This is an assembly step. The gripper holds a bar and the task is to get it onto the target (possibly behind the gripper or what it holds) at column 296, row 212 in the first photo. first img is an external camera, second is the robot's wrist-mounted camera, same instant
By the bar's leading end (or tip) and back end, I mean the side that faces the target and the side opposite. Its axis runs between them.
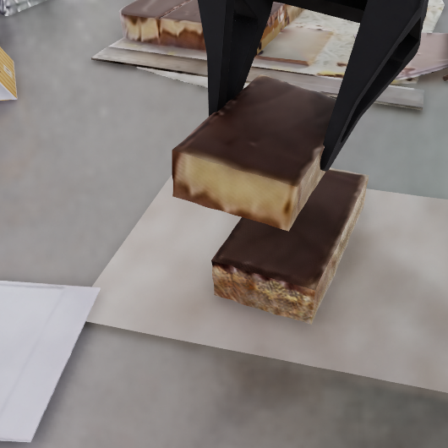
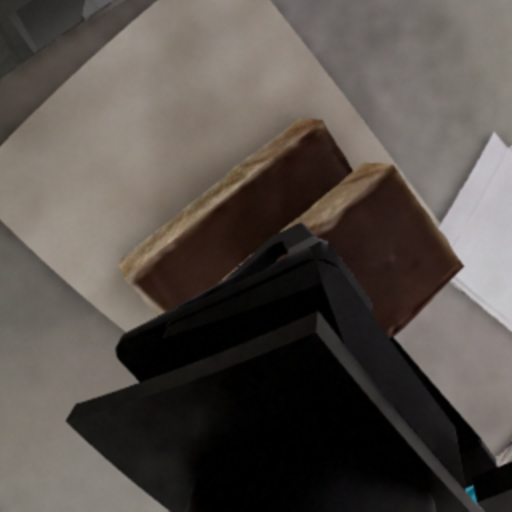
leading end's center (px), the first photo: [267, 165]
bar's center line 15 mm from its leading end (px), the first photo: [271, 138]
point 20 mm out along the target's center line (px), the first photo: [299, 179]
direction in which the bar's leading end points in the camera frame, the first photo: [-0.12, 0.68, 0.73]
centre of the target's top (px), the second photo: [263, 246]
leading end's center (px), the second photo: [317, 285]
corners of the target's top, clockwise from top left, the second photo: [125, 280], [325, 122], [379, 212], [202, 364]
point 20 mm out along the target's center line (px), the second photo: [282, 259]
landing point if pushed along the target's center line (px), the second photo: [289, 266]
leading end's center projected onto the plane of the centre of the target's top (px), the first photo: [266, 209]
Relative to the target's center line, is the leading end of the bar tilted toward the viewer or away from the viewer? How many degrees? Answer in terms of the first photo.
1 degree away
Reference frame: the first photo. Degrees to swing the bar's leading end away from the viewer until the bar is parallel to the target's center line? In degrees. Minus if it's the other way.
-1
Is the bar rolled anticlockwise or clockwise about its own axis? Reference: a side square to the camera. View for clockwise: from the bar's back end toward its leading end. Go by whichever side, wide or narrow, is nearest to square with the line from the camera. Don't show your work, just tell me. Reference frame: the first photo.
clockwise
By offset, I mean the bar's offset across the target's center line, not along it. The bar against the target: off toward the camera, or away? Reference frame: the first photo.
away
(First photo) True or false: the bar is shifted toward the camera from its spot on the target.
False
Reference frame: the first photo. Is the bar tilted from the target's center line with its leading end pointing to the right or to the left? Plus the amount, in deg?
6 degrees left
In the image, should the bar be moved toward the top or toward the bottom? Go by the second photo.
Top
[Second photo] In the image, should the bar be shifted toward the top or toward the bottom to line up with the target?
Toward the top
